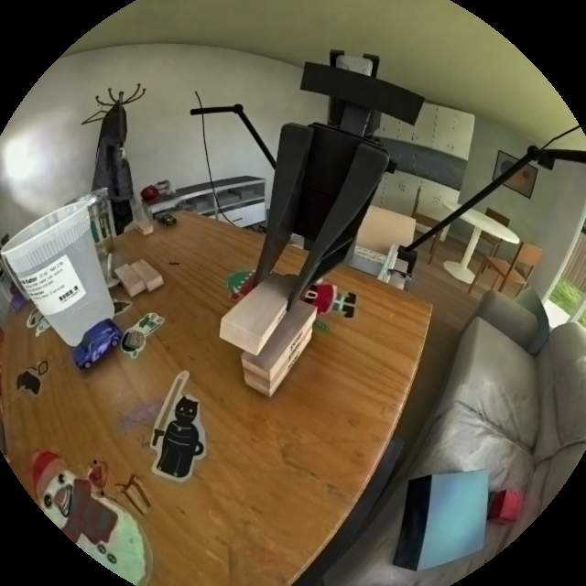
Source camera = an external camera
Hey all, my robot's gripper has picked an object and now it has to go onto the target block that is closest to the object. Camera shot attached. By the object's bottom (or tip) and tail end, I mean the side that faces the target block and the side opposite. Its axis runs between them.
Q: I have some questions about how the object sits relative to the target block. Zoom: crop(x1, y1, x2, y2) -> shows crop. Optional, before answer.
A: crop(180, 230, 360, 410)
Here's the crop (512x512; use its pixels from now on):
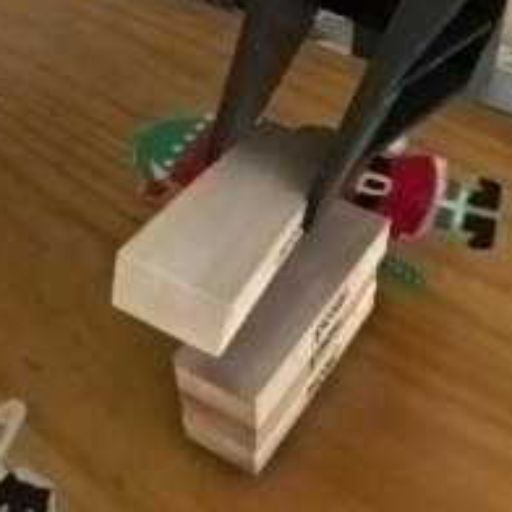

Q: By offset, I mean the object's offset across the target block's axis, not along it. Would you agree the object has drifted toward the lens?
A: Yes

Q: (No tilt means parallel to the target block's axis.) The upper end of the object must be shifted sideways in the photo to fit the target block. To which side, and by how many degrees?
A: Left, 14.1°

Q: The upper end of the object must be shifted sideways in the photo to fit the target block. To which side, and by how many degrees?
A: Left, 14.1°

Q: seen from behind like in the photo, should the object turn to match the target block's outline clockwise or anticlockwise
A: clockwise

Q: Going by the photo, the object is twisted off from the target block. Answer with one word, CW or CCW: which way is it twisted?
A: CCW

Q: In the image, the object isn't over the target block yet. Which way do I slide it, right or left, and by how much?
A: Right, 14 mm

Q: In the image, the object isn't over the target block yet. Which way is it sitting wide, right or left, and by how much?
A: Left, 14 mm

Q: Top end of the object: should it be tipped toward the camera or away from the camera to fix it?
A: toward
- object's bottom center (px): [237, 239]
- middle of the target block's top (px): [293, 280]
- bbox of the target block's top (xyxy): [168, 188, 393, 403]
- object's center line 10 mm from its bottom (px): [247, 206]
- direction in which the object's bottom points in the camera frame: [-0.29, 0.82, 0.49]
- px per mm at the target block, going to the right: 3.7
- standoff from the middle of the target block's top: 21 mm
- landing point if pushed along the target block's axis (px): [239, 296]
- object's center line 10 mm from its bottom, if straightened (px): [236, 208]
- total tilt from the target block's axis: 15.5°
